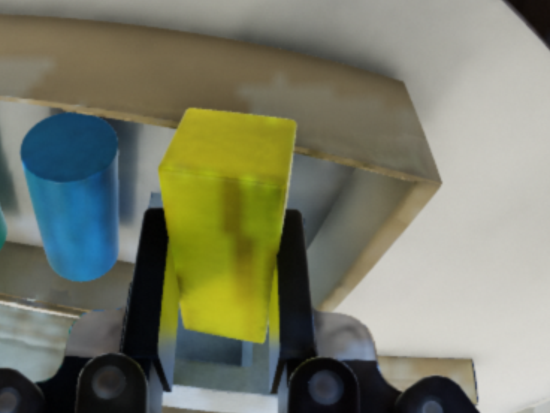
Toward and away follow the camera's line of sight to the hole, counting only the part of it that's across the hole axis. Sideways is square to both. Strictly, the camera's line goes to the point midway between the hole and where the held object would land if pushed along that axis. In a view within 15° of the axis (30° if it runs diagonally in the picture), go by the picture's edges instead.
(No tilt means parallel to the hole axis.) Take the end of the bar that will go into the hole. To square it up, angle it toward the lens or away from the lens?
Away from the lens
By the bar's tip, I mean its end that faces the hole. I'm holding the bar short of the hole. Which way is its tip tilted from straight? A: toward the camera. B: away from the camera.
A
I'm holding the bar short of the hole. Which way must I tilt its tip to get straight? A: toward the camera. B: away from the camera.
B
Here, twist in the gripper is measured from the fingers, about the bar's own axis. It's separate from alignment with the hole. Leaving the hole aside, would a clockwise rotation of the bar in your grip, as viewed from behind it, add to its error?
Yes
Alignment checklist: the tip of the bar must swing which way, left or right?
left
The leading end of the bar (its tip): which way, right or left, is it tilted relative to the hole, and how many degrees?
Right, 13°
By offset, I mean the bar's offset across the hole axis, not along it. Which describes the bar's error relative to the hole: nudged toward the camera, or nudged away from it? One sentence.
It's nudged away from the camera.
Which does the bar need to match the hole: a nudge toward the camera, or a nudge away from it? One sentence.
It needs a nudge toward the camera.
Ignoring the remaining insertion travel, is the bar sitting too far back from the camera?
Yes.
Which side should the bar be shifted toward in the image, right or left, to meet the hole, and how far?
Left, 3.2 mm
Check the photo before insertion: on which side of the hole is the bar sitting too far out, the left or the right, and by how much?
The right, 3.2 mm
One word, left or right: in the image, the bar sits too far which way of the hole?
right
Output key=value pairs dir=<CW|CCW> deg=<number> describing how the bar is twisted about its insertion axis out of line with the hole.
dir=CW deg=9
